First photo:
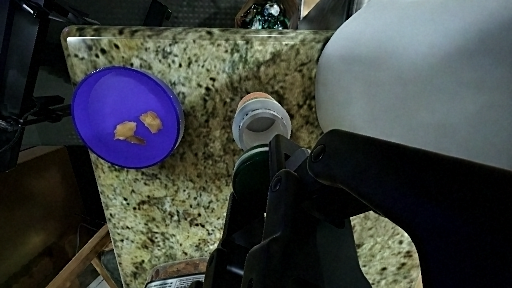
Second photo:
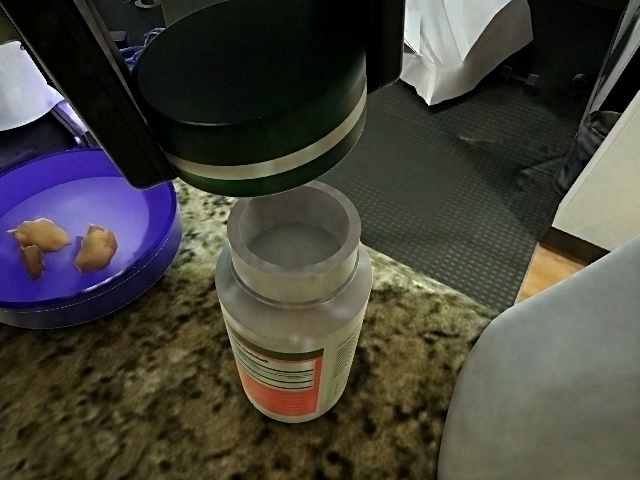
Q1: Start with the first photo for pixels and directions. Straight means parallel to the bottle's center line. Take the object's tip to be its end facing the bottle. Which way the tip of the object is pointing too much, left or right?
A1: It points too much to the right.
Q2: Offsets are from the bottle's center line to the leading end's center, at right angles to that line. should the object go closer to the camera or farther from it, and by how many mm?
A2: closer to the camera, 10.2 mm
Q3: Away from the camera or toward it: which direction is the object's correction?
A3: Toward the camera.
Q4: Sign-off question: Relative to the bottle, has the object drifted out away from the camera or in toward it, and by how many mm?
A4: Out away from the camera, 10.2 mm
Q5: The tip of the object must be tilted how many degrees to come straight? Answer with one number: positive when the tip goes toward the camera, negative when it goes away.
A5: -9°
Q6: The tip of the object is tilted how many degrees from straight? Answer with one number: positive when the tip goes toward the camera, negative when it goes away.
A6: +9°
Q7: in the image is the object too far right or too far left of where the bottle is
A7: too far left
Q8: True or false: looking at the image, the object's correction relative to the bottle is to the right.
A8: True
